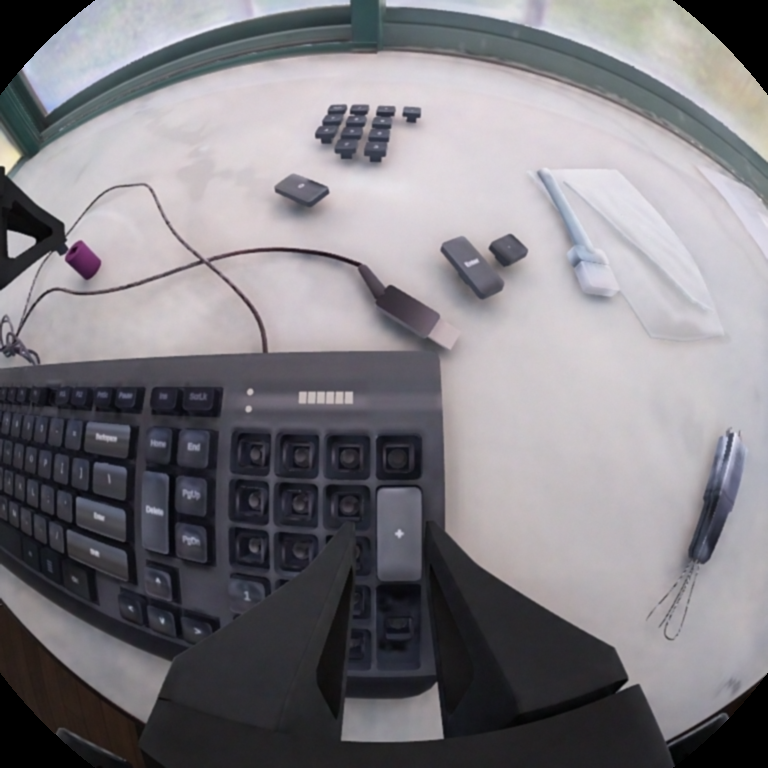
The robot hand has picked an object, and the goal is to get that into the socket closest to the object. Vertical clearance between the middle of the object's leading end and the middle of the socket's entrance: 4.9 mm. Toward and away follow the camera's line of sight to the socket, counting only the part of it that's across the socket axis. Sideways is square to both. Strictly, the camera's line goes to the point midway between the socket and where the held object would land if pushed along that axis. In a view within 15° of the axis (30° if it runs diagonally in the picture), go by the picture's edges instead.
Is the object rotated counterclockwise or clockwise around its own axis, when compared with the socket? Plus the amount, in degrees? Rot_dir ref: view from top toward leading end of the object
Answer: Hard to tell from this view: somewhere between 20.0° clockwise and 21.0° counterclockwise. I'd look again from closer, or from another side.
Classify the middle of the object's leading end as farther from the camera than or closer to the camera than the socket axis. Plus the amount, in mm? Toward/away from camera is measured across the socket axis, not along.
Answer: Hard to tell from this view: probably between 7.0 mm closer and 3.0 mm farther. A closer look or another angle would help.
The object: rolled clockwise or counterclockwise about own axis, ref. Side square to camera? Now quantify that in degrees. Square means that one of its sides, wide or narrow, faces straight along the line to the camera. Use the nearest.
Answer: Hard to tell from this view: probably between 5.0° counterclockwise and 46.0° counterclockwise. I'd look again from closer, or from another side.
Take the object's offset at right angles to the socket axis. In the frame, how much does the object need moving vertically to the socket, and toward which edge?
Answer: 5.8 mm, toward the top edge
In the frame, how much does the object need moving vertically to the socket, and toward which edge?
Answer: 5.8 mm, toward the top edge
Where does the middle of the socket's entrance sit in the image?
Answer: (73, 250)
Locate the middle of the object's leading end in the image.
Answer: (64, 252)
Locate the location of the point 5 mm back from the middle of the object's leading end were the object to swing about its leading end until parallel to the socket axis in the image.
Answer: (60, 248)
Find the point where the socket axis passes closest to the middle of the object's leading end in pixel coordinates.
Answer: (69, 246)
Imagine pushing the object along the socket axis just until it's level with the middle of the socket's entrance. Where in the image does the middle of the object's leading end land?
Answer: (68, 256)
